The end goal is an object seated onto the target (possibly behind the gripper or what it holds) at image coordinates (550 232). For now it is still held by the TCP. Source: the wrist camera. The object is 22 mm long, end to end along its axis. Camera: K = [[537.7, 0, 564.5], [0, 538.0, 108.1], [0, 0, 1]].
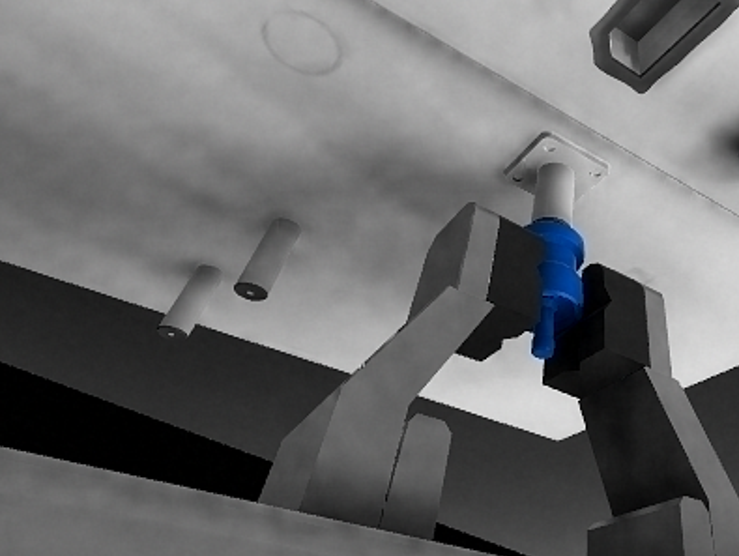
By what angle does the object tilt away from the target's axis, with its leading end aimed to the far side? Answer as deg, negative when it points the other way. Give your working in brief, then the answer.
If it were straight, the object would be seen about 55° from end-on
It's seen about 51° from end-on
Its tail end leans 55 - 51 = 4° to the near side, so its leading end points to the far side
Final answer: 4

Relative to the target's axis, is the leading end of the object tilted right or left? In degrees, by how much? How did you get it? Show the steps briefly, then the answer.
Leading end at (547, 244)
20 mm back along its center line: (543, 341)
If it were straight, that would be at (536, 346)
The difference has a component of 5.8 px right
At about 6.01 px/mm, that's 5.8 / 6.01 = 1.0 mm
Its tail end leans asin(1.0 / 20) = 3° that way, so its leading end points left
Final answer: left, 3°
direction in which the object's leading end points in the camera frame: [0.01, -0.60, 0.80]
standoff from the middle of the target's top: 3.1 mm
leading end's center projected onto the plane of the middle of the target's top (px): (548, 231)
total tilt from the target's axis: 5°
